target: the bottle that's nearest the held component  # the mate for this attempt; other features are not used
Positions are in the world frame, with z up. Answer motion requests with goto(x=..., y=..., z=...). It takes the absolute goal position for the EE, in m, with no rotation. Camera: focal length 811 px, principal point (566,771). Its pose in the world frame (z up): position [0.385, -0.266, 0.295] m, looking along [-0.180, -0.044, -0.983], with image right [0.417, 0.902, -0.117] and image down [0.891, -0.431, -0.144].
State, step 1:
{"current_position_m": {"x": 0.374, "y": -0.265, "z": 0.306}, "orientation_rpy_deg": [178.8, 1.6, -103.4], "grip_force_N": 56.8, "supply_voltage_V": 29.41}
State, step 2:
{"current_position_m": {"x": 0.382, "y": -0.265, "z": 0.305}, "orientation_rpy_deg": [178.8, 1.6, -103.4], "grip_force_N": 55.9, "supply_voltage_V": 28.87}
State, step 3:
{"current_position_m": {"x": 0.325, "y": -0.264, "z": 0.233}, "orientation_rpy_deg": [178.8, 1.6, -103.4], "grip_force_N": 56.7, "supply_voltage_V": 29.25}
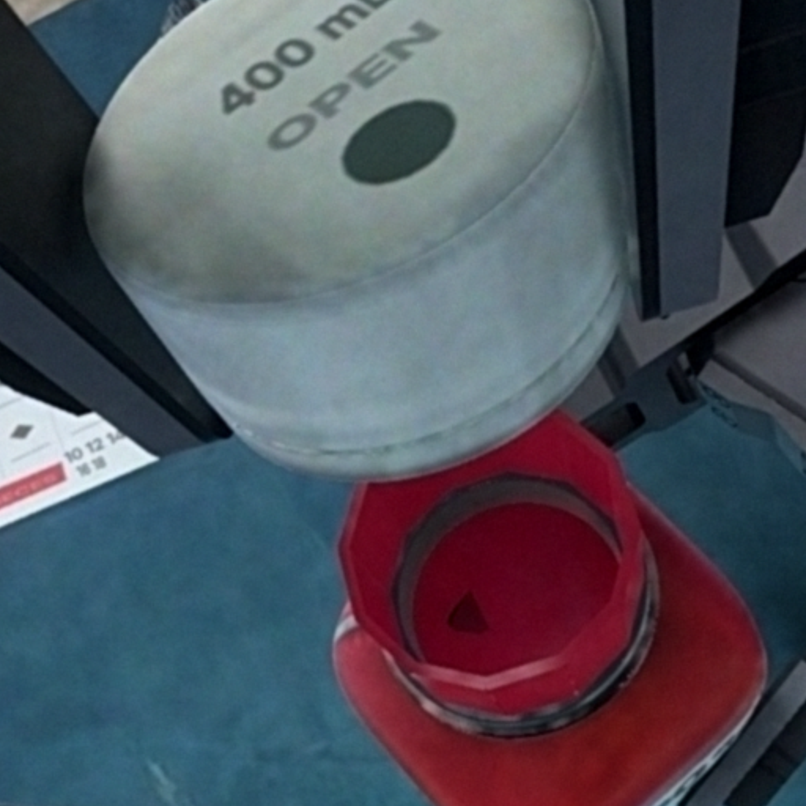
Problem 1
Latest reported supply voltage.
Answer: 29.25 V

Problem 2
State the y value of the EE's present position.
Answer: -0.264 m

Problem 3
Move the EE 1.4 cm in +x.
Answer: goto(x=0.339, y=-0.264, z=0.233)
